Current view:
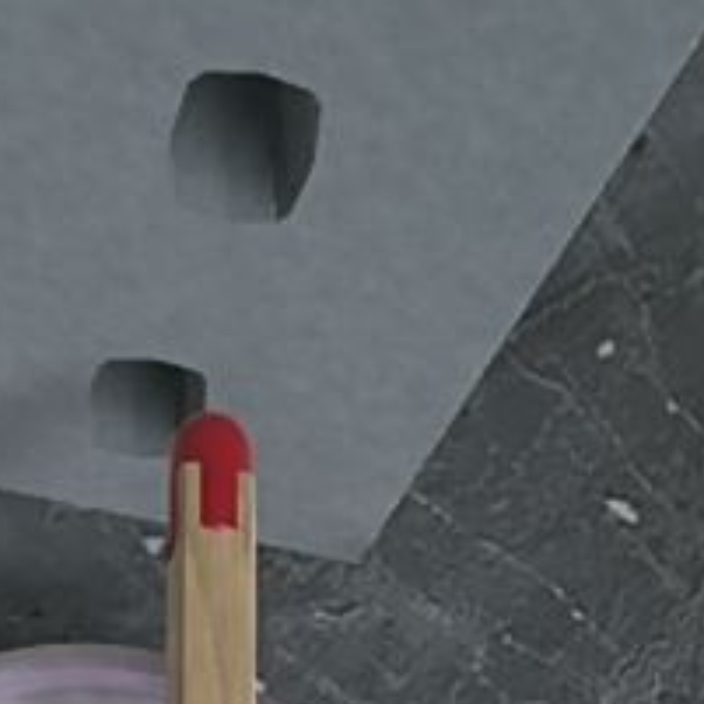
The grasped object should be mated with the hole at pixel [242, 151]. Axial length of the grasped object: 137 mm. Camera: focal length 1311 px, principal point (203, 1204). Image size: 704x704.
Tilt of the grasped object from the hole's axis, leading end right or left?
right
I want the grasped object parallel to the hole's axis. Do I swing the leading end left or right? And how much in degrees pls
3.5 degrees left
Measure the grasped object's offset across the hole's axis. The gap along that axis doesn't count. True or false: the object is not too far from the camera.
False
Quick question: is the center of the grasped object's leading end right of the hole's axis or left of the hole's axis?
left
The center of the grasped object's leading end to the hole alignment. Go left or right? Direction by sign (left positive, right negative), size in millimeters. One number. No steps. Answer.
-4.5
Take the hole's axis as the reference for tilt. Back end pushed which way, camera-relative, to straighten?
Away from the camera.
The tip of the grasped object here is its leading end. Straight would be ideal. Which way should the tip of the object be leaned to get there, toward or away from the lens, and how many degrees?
Toward the lens, 1.8°
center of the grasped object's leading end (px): (211, 425)
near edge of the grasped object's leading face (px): (208, 397)
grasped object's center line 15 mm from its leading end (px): (210, 570)
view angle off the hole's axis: 38.2 degrees
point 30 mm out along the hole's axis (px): (267, 451)
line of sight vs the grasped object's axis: 44.5 degrees
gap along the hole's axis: 18.1 mm
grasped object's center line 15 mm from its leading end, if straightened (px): (221, 573)
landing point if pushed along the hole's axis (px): (199, 259)
